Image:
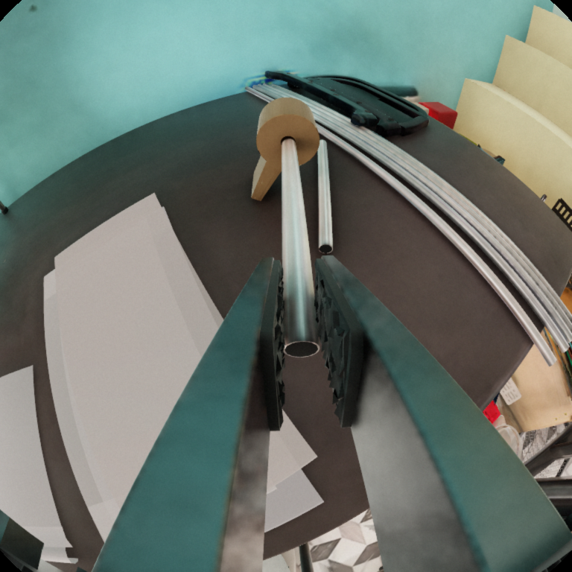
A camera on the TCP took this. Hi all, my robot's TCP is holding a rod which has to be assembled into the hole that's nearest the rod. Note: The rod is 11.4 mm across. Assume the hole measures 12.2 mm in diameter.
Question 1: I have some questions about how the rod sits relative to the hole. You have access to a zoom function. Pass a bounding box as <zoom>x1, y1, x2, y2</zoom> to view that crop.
<zoom>220, 110, 320, 210</zoom>
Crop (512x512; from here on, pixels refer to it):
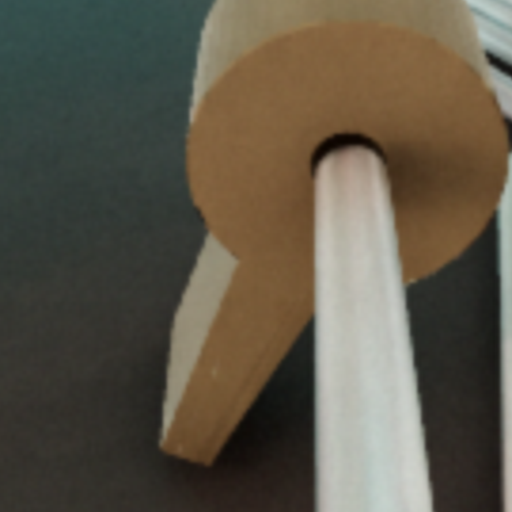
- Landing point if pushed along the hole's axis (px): x=350, y=166

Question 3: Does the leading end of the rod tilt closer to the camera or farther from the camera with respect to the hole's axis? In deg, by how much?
Farther, 8.8 degrees

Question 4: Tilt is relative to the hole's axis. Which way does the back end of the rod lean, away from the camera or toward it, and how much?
Toward the camera, 8.8 degrees.
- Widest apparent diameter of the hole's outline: 77 px
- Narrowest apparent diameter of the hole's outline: 65 px
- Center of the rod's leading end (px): x=351, y=178
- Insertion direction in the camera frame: [-0.03, -0.85, 0.53]
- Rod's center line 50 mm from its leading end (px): x=360, y=307
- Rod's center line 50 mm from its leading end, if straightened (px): x=364, y=357
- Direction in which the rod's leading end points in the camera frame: [-0.02, -0.76, 0.65]

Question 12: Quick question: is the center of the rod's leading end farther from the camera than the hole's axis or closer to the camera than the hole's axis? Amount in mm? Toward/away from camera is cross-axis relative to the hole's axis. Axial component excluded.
Farther, 0.2 mm
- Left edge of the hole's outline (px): x=309, y=168
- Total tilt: 8.8 degrees
